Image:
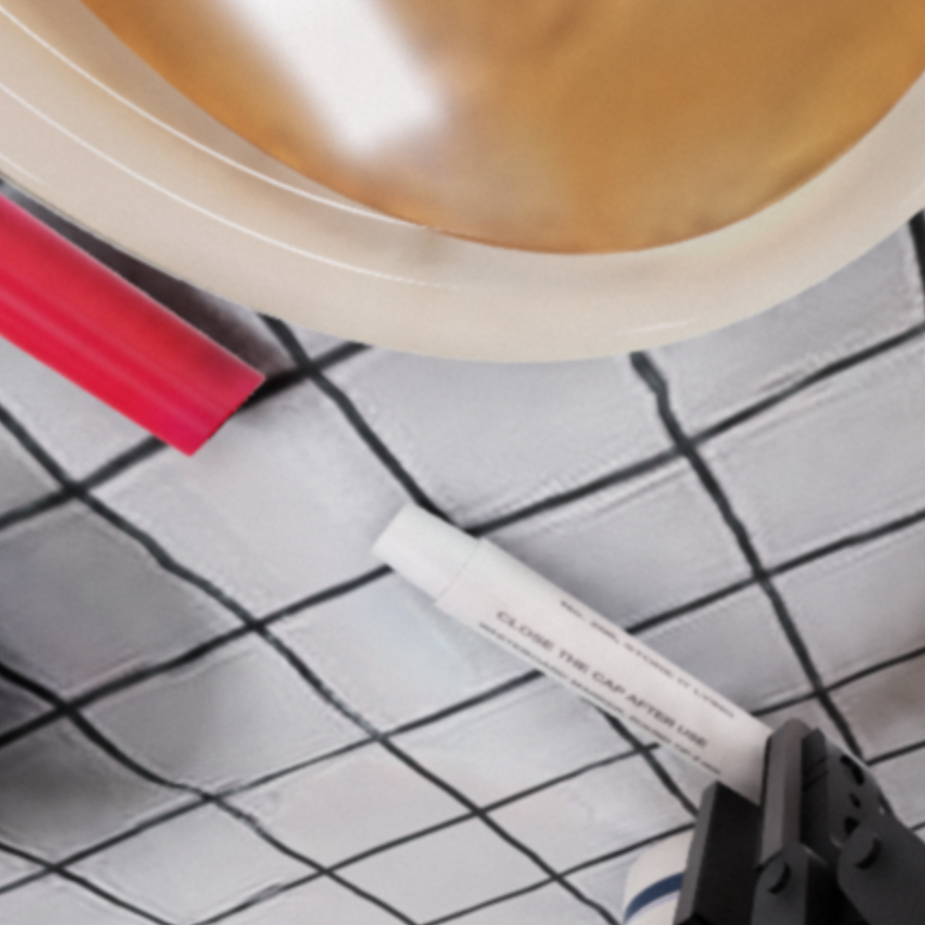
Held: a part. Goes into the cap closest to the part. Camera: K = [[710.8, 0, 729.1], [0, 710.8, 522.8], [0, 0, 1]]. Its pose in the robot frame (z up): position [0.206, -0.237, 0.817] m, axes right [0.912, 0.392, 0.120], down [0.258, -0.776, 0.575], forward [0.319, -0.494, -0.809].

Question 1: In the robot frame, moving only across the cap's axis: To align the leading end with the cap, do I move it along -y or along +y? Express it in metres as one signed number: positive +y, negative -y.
0.0032
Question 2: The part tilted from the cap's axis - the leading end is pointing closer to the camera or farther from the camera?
farther
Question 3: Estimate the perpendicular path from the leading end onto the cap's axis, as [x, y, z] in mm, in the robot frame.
[1.7, 3.2, 4.3]
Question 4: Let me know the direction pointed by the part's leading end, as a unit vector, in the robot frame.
[-0.94, 0.31, -0.17]
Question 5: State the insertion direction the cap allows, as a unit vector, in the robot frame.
[-0.89, 0.46, 0.00]
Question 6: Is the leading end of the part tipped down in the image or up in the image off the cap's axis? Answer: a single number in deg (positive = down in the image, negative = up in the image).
1
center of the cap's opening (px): (229, 417)
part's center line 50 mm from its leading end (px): (614, 670)
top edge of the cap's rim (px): (260, 383)
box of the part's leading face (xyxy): [368, 500, 409, 551]
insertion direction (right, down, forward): [-0.63, -0.58, -0.51]
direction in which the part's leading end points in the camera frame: [-0.75, -0.58, -0.31]
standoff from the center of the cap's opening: 0.0289 m
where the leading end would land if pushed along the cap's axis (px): (228, 418)
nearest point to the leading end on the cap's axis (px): (395, 528)
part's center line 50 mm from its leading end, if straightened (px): (593, 661)
